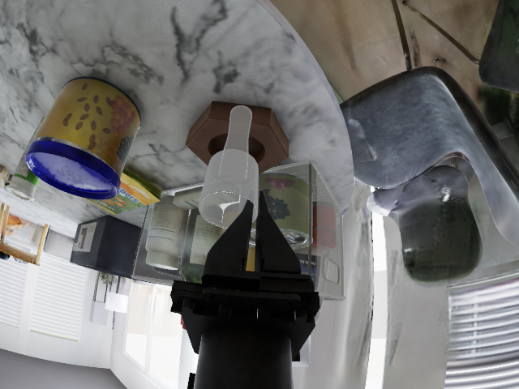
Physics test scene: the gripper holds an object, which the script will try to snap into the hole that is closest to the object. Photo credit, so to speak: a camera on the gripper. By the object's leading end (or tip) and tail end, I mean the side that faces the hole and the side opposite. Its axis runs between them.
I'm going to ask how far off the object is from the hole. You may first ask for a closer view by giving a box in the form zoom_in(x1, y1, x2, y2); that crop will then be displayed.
zoom_in(140, 80, 300, 240)
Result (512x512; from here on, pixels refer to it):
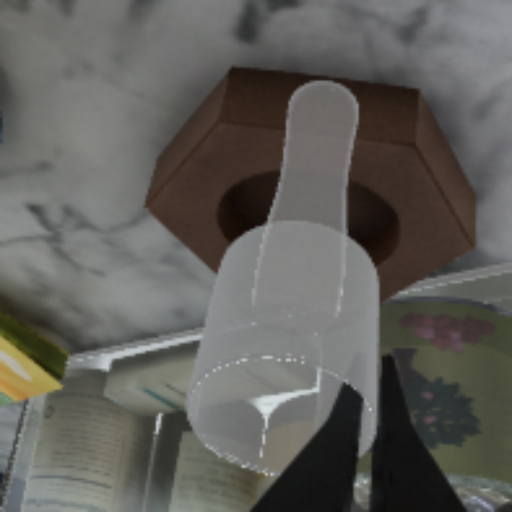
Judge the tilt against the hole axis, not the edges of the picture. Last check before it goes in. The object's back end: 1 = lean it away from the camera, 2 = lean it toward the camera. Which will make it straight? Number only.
1
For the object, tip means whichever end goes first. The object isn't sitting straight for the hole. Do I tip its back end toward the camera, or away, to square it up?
Away
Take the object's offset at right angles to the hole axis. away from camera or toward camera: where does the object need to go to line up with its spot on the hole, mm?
toward camera, 13.0 mm
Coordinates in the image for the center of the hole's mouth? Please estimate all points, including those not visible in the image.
(308, 227)
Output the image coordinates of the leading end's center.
(299, 279)
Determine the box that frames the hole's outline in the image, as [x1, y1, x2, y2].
[216, 169, 401, 276]
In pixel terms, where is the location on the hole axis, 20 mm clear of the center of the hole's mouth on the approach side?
(298, 293)
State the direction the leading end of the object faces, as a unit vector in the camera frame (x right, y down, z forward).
[0.03, -0.76, 0.64]
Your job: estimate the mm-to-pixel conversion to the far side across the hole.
2.1
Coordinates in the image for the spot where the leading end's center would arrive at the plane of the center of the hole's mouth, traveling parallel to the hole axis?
(302, 253)
